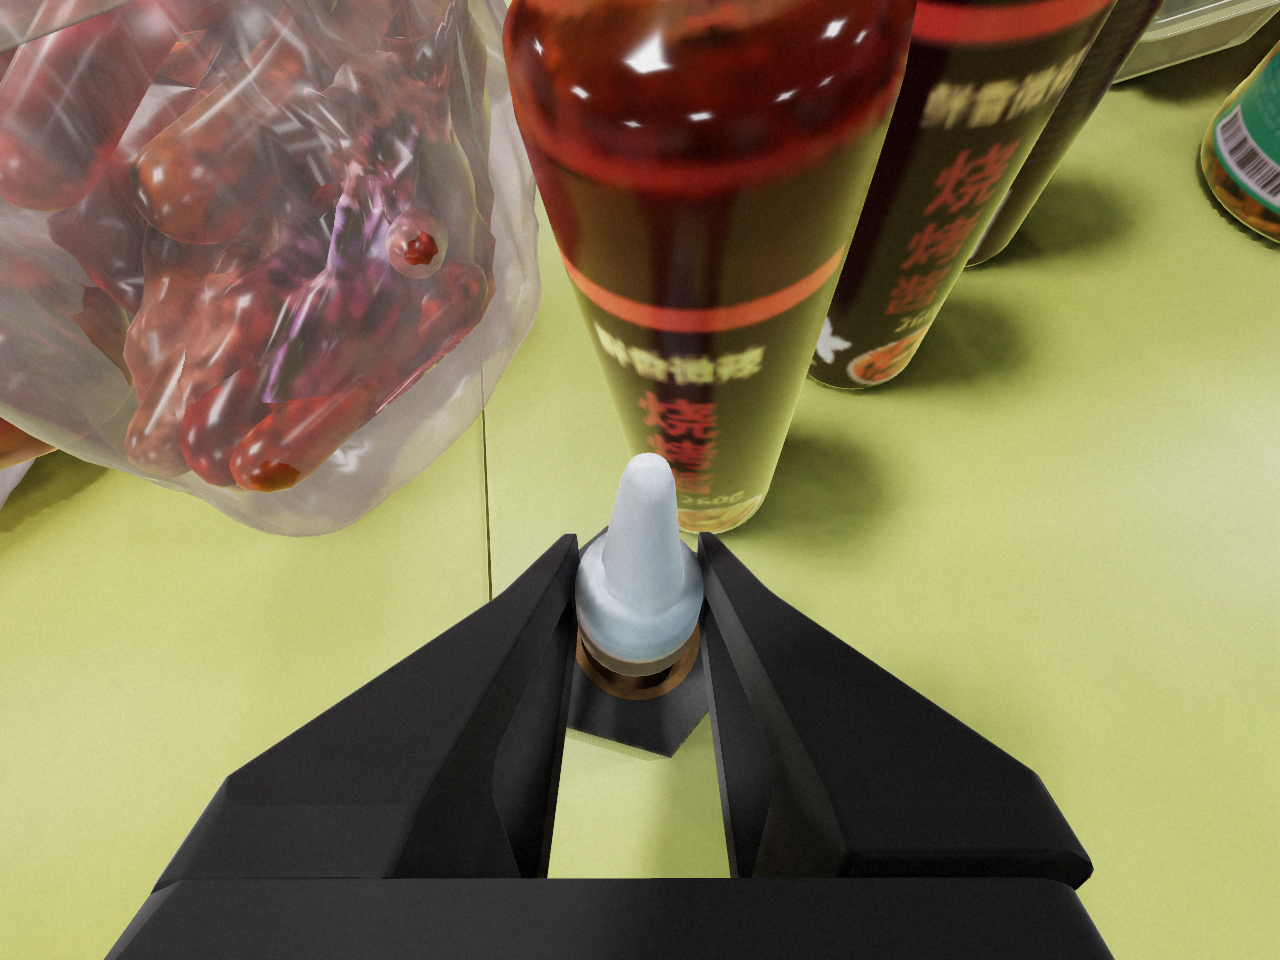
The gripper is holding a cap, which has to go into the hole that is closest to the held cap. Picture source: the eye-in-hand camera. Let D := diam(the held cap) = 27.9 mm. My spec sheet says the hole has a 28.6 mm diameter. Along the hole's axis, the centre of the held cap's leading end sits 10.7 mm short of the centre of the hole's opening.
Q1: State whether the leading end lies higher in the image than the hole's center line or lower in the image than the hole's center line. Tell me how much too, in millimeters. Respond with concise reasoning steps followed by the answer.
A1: Leading end at (636, 616), hole at (636, 629)
Gap along the axis ≈ 10.7 mm
Pushed straight in, it lands at (629, 627)
Its miss has a component of 1.4 px up in the image
Scale that way ≈ 3.95 px/mm
Offset = 1.4 / 3.95 = 0.4 mm
So: 0.4 mm higher
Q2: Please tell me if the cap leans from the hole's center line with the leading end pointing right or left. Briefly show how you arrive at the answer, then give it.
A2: Leading end at (636, 616)
50 mm back along its center line: (648, 501)
If it were straight, that would be at (691, 529)
The difference has a component of 41.6 px left
At about 6.29 px/mm, that's 41.6 / 6.29 = 6.6 mm
Its back end leans asin(6.6 / 50) = 8° that way, so its leading end points right
So: Right
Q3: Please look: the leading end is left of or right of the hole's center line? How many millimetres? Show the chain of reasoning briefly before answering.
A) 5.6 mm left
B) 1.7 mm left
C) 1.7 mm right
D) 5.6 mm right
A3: Leading end at (636, 616), hole at (636, 629)
Gap along the axis ≈ 10.7 mm
Pushed straight in, it lands at (629, 627)
Its miss has a component of 6.7 px left
Scale that way ≈ 3.86 px/mm
Offset = 6.7 / 3.86 = 1.7 mm
So: B
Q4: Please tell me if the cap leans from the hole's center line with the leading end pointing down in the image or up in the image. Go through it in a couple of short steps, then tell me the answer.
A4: Leading end at (636, 616)
50 mm back along its center line: (648, 501)
If it were straight, that would be at (691, 529)
The difference has a component of 26.6 px up in the image
At about 5.77 px/mm, that's 26.6 / 5.77 = 4.6 mm
Its back end leans asin(4.6 / 50) = 5° that way, so its leading end points down in the image
So: Down
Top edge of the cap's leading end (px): (636, 563)
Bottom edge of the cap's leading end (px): (636, 677)
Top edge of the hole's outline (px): (636, 575)
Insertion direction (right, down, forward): [-0.17, 0.50, 0.85]
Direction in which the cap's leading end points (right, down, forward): [-0.04, 0.58, 0.81]
